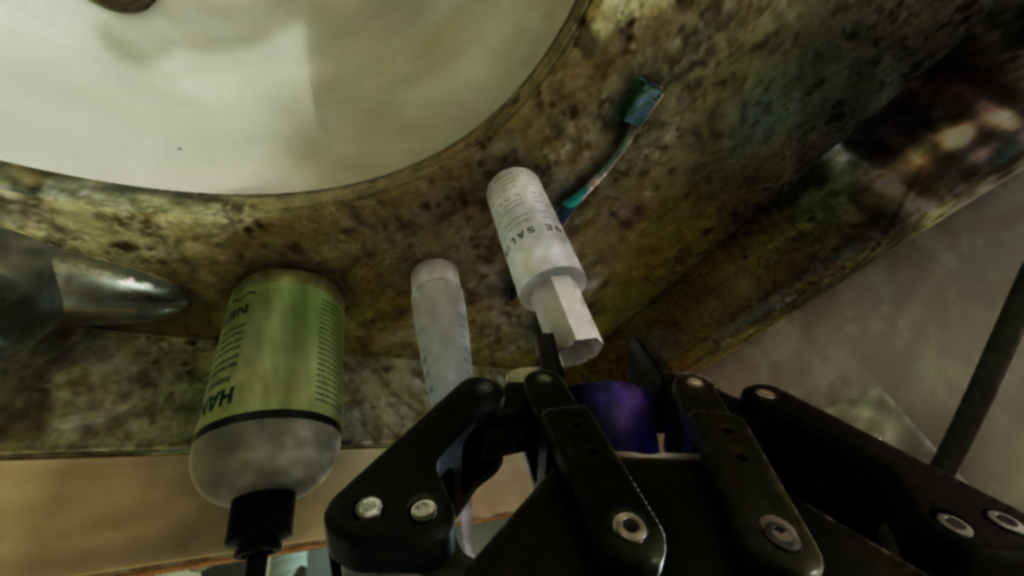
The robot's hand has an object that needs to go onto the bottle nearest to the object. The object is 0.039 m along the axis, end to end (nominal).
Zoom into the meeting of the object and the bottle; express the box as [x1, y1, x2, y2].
[470, 260, 700, 490]
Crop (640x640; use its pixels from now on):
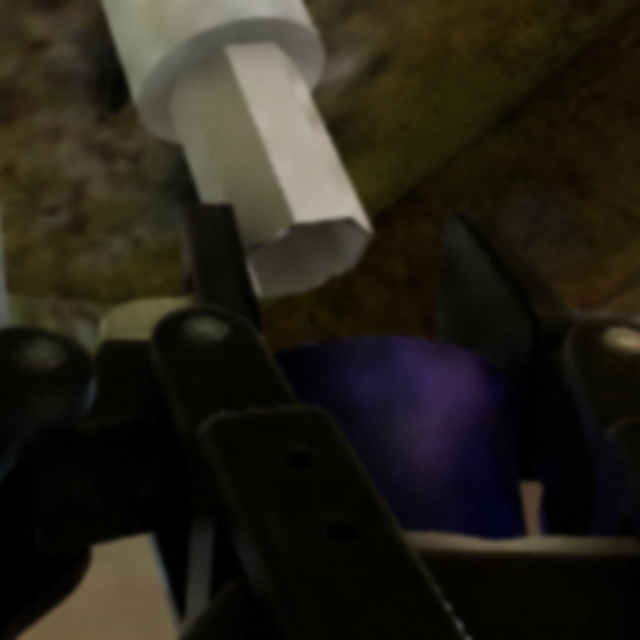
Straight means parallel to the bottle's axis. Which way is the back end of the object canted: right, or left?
It's canted left.
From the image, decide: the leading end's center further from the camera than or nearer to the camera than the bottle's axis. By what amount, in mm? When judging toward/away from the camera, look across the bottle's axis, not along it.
Nearer, 12 mm
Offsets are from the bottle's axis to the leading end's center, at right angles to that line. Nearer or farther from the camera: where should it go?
farther
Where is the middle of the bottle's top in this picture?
[302, 259]
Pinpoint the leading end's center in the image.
[364, 388]
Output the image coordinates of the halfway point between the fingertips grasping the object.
[333, 261]
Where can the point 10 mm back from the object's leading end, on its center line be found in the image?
[372, 463]
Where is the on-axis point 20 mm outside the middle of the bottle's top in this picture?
[349, 375]
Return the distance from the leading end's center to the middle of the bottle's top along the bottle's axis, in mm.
27 mm
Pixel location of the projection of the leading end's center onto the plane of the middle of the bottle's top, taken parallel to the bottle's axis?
[295, 221]
